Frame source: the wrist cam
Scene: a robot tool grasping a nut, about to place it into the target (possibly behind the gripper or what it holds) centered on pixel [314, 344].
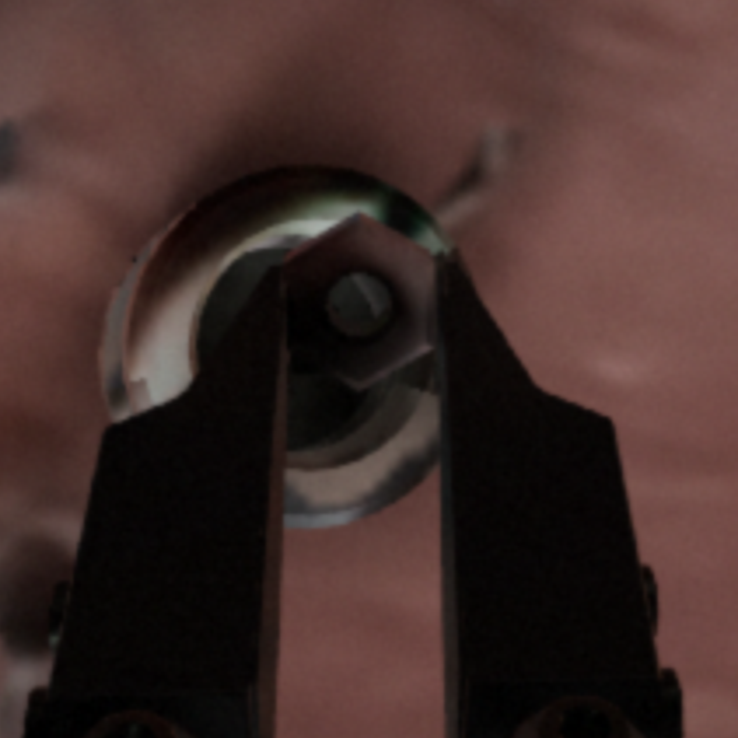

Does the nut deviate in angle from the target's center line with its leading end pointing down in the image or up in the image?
up
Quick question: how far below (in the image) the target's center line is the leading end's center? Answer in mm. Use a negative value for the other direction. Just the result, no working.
-5.3
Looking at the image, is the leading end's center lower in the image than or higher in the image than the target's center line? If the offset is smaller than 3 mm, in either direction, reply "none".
higher
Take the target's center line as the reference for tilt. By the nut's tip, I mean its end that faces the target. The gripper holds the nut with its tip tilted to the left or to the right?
The tip is tilted to the right.
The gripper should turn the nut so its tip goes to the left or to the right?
So the tip goes to the left.
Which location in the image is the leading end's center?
(359, 291)
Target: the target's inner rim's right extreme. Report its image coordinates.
(432, 343)
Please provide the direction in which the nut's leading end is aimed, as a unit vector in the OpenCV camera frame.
[-0.07, -0.03, 1.00]
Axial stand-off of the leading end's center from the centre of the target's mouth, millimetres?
Can't tell exactly when looking along the axis: about 0 to 16 mm. A look from the side would help.
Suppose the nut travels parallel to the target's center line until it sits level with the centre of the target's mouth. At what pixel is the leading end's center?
(337, 293)
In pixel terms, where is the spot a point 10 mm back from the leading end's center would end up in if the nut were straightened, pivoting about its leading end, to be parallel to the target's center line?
(382, 289)
